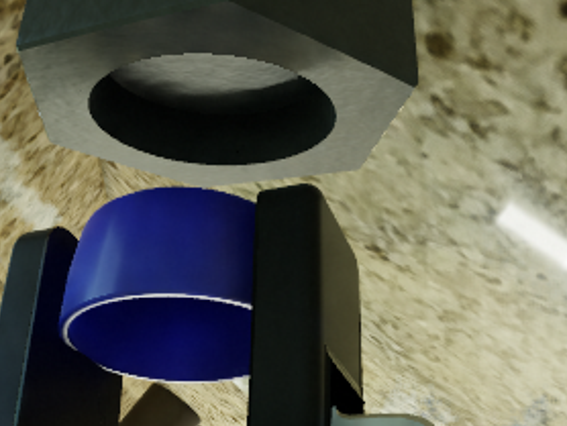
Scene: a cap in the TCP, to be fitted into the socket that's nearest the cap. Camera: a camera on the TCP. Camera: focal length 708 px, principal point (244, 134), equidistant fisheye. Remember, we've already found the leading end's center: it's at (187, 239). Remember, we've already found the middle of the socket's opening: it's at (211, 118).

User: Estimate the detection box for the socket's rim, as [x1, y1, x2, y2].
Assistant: [89, 54, 336, 165]

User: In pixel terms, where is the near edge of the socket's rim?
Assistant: (217, 53)

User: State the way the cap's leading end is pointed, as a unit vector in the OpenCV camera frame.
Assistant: [0.02, -0.79, 0.62]

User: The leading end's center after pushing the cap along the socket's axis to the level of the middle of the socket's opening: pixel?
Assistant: (197, 118)

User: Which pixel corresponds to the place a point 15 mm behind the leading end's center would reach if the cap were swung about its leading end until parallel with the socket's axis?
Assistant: (179, 351)

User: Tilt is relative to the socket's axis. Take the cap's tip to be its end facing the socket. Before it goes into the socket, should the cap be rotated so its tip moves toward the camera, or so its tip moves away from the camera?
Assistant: It should be rotated so its tip moves toward the camera.

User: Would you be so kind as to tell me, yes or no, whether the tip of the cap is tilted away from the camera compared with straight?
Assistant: Yes
